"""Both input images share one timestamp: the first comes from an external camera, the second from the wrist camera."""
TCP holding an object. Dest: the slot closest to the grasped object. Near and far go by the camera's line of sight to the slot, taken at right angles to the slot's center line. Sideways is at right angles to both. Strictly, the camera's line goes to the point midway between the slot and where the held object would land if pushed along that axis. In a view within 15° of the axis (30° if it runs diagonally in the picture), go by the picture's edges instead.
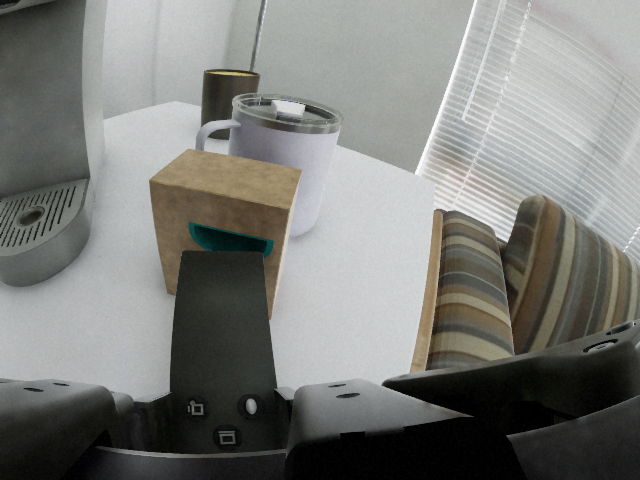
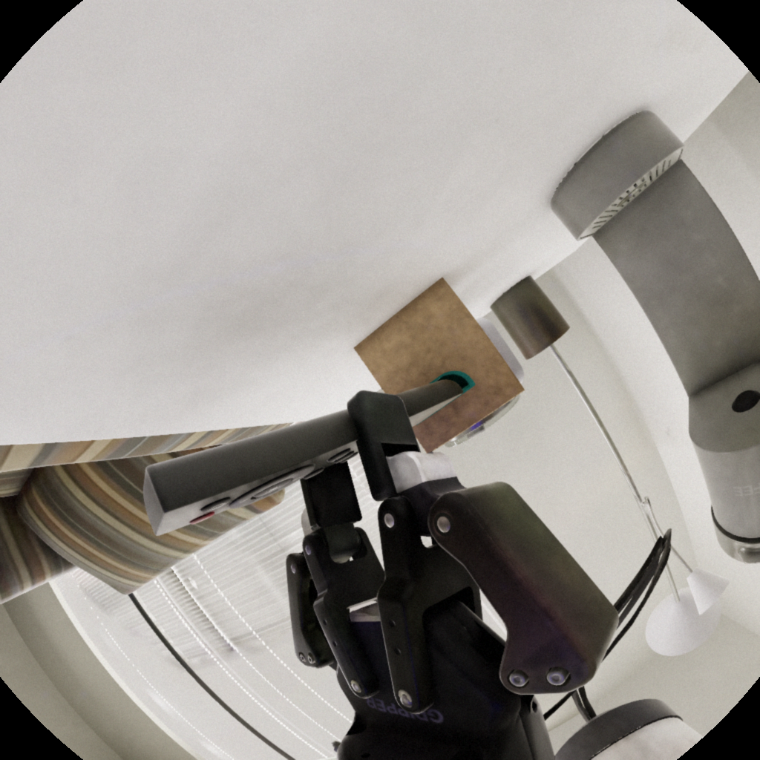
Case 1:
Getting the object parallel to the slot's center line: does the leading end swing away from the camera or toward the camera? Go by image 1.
Away
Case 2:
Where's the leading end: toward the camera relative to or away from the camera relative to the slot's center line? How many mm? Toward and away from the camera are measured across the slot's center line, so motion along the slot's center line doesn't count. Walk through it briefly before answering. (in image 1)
Image 1: leading end at (222, 259), slot at (229, 244)
Image 2: leading end at (433, 399), slot at (437, 394)
Let g be the gap along the axis, d the offset away from image 1's camera, and s the offset to the right in image 1
s ≈ 0.5 mm
In image 1 it looks 8.0 mm out along the axis: 0.68 g + 0.74 d = 8.0
In image 2 it looks 0.4 mm across the axis (down is positive): -0.89 d - 0.45 s = 0.4
Solving: g = 12.5 mm, d = -0.7 mm
So: 0.7 mm toward
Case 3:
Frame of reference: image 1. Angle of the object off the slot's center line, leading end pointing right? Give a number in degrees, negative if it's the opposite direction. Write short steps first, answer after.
Leading end at (222, 259)
50 mm back along its center line: (222, 362)
If it were straight, that would be at (182, 348)
The difference has a component of 42.5 px right
At about 2.7 px/mm, that's 42.5 / 2.7 = 15.7 mm
Its back end leans asin(15.7 / 50) = 18° that way, so its leading end points left
So: -18
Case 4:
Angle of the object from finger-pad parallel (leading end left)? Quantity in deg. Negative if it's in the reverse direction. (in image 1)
-1
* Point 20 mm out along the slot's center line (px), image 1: (216, 270)
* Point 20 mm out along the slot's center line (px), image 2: (431, 399)
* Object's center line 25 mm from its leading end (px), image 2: (410, 408)
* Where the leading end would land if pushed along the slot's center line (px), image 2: (437, 395)
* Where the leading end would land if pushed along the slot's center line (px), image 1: (230, 243)
